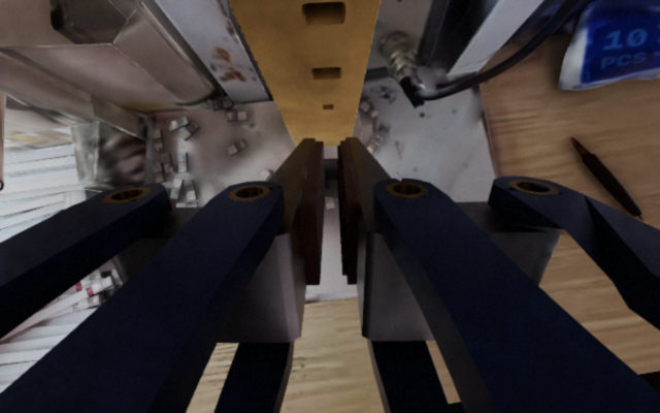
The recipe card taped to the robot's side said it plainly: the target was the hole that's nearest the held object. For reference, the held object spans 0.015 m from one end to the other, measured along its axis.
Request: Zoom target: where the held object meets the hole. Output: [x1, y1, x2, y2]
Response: [250, 40, 430, 220]
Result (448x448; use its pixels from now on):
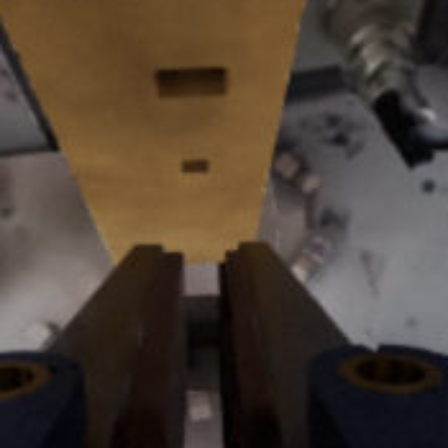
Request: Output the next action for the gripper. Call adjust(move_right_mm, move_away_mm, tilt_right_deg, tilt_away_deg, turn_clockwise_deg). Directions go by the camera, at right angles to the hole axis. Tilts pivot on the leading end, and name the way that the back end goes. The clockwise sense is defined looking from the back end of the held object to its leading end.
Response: adjust(0.0, -3.2, 0, -4, 0)
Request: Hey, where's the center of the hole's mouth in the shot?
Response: [191, 83]
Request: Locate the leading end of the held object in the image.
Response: [200, 295]
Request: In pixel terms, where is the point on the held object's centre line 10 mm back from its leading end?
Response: [202, 358]
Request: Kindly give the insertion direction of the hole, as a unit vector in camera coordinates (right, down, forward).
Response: [-0.04, -1.00, 0.08]
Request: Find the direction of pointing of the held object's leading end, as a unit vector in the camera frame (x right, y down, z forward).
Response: [-0.04, -1.00, 0.00]
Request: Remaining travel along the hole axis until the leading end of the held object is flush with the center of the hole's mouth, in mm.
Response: 33 mm
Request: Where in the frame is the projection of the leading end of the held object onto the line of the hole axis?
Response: [200, 290]
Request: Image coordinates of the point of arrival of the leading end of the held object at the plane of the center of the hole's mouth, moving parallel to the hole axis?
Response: [191, 94]
